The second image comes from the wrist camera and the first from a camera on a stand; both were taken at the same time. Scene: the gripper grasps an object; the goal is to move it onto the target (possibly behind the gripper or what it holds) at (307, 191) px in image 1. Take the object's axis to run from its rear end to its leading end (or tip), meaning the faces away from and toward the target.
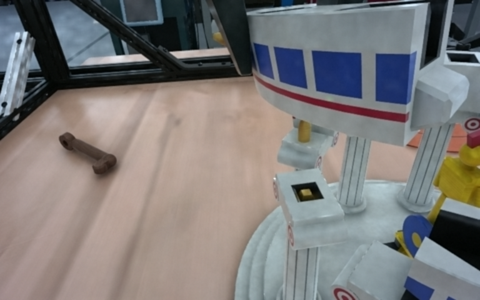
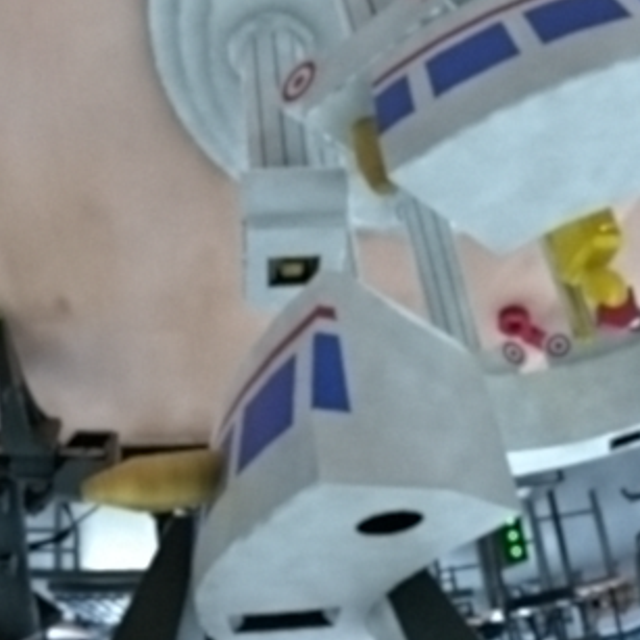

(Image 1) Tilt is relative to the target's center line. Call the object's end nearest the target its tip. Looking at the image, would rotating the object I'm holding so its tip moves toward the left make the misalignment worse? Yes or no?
No

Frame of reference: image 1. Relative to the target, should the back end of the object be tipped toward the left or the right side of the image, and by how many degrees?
Toward the right side, 4 degrees

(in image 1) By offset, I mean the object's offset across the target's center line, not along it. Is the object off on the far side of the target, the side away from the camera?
Yes

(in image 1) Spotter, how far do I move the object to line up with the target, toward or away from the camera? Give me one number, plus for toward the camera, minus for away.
+2 mm

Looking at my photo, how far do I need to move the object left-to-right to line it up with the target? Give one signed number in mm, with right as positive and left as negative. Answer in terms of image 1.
+1 mm

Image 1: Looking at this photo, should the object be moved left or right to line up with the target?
It should be moved right.

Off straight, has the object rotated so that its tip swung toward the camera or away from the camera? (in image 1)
Toward the camera

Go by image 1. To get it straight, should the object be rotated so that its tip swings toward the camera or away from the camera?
Away from the camera
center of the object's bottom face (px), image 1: (311, 89)
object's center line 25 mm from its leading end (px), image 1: (310, 16)
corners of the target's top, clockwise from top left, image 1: (274, 173), (318, 167), (346, 213), (292, 221)
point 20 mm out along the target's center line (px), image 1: (309, 155)
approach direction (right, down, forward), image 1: [0.06, 0.83, 0.55]
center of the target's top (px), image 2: (293, 272)
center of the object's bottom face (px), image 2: (315, 476)
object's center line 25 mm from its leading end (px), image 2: (330, 604)
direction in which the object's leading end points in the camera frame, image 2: [-0.12, -0.78, 0.62]
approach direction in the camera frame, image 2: [-0.13, -0.87, 0.48]
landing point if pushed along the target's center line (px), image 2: (292, 267)
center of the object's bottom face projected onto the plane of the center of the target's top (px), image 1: (305, 188)

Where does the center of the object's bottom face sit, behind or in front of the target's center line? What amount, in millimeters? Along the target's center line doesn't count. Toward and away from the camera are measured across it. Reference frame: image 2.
in front, 2 mm
